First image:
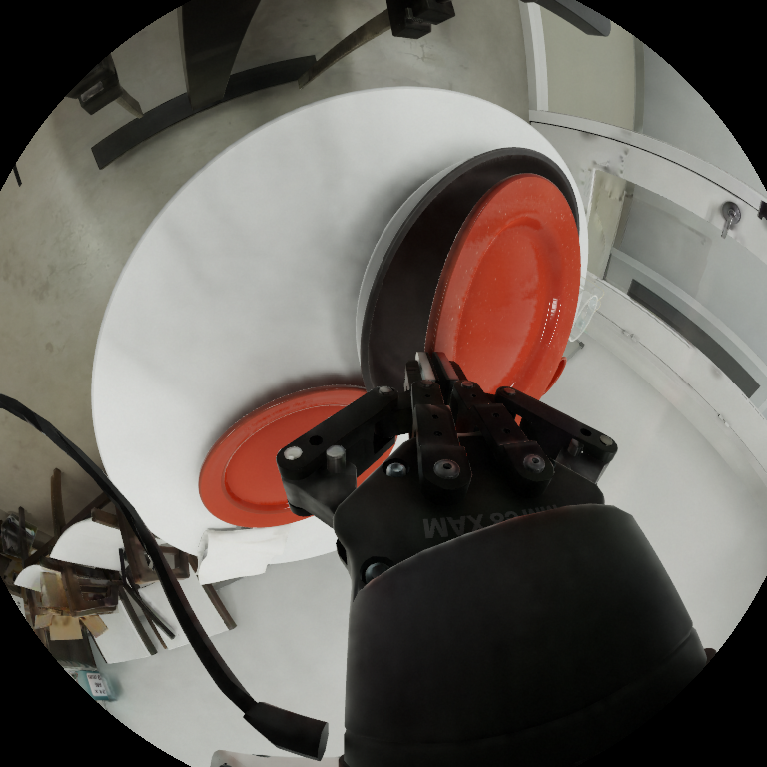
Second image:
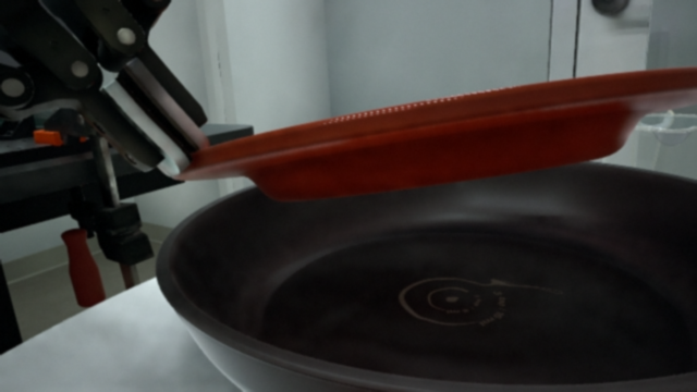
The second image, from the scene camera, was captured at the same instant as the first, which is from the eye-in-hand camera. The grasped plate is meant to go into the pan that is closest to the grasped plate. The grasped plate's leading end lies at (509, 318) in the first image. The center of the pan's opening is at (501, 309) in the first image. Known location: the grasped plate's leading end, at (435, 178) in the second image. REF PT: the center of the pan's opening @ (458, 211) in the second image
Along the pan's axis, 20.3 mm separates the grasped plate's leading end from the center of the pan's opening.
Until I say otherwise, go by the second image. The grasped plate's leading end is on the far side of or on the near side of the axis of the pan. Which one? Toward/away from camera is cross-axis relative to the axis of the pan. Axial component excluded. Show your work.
The second image: leading end at (435, 178), pan at (458, 211)
The first image: leading end at (509, 318), pan at (501, 309)
Let g be the gap along the axis, d the offset away from the second image's camera, and s the offset to the right in the second image
s ≈ -12.2 mm
In the second image it looks 16.8 mm out along the axis: 0.96 g + 0.29 d + 0.01 s = 16.8
In the first image it looks 2.9 mm across the axis (down is positive): -0.91 d + 0.42 s = 2.9
Solving: g = 20.3 mm, d = -8.8 mm
Answer: near side

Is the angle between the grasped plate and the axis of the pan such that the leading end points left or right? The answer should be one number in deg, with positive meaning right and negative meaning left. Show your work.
Leading end at (435, 178)
20 mm back along its center line: (430, 141)
If it were straight, that would be at (435, 141)
The difference has a component of 5.1 px left
At about 1.96 px/mm, that's 5.1 / 1.96 = 2.6 mm
Its tail end leans asin(2.6 / 20) = 7° that way, so its leading end points right
Answer: 7

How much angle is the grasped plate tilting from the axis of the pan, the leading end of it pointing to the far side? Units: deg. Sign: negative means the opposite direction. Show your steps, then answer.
If it were straight, the grasped plate would be seen about 77° from end-on
It's seen about 88° from end-on
Its tail end leans 88 - 77 = 11° to the far side, so its leading end points to the near side
Answer: -11
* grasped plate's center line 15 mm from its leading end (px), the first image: (523, 323)
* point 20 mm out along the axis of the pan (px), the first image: (516, 319)
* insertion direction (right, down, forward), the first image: [-0.53, -0.61, 0.59]
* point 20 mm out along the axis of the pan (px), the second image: (458, 175)
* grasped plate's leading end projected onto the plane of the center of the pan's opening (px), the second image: (435, 215)
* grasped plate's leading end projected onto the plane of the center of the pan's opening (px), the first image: (493, 308)
